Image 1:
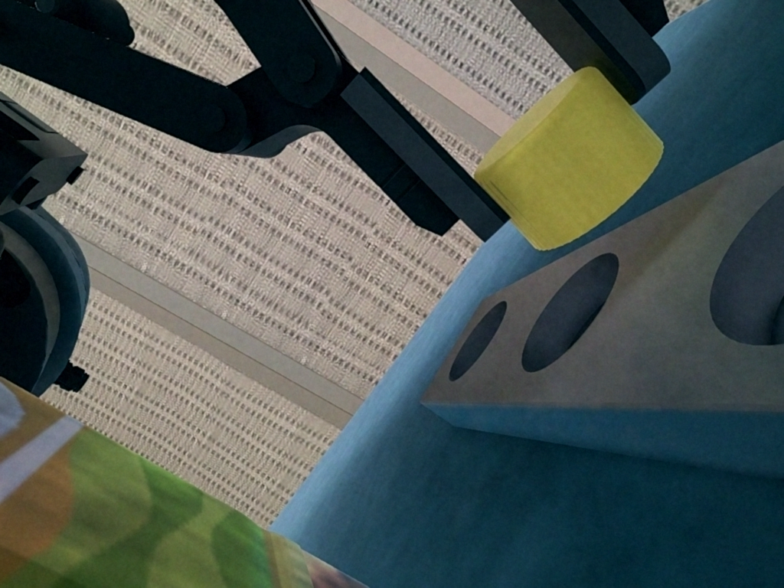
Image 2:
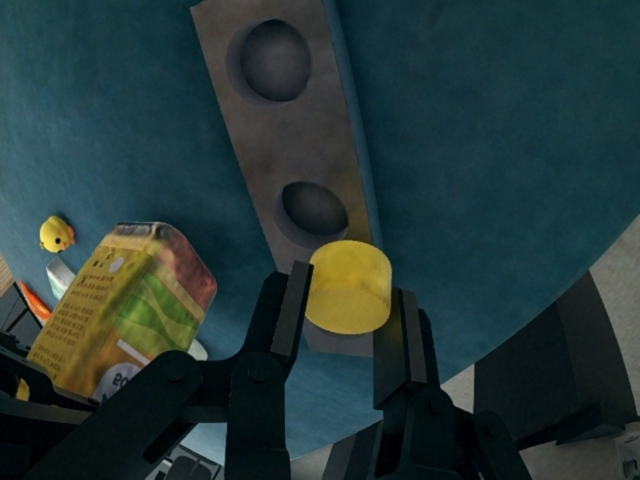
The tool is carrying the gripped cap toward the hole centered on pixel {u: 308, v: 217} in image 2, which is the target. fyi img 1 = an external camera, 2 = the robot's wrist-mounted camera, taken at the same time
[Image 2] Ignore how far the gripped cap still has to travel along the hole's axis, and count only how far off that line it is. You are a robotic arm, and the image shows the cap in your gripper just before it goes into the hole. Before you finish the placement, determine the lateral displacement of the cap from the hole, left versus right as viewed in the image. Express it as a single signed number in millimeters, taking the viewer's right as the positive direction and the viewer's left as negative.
+22 mm
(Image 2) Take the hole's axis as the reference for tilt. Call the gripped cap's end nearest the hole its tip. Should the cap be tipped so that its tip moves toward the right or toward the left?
Its tip should move toward the right.
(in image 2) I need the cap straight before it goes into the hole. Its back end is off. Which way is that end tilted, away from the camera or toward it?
Away from the camera.
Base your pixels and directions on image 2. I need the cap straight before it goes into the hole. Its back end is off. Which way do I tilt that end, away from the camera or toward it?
Toward the camera.
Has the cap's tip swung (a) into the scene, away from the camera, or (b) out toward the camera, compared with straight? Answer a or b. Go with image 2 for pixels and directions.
b
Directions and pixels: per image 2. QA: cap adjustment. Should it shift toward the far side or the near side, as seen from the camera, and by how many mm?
Near side, 4 mm
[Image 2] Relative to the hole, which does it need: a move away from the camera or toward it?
toward
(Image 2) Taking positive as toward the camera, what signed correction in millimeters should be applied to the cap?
+4 mm
